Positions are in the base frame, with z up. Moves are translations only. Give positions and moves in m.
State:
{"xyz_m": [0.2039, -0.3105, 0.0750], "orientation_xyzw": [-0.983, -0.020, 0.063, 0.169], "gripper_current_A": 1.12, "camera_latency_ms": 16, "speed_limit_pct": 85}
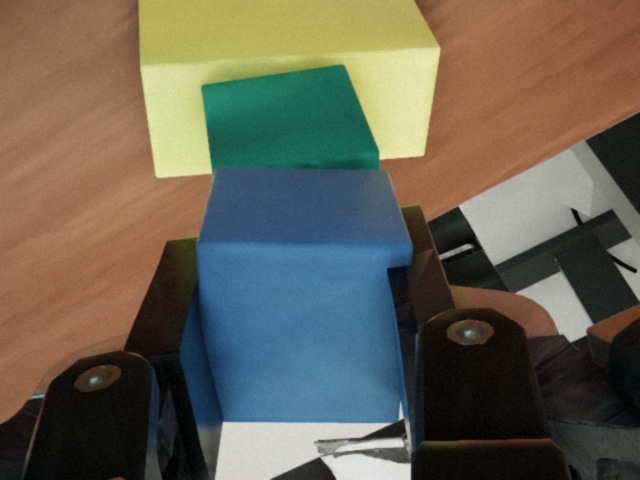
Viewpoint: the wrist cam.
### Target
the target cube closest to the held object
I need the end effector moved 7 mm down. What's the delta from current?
[0.0000, 0.0000, -0.0070]

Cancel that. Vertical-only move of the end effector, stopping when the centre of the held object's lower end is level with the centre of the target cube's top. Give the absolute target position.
[0.2039, -0.3105, 0.0669]
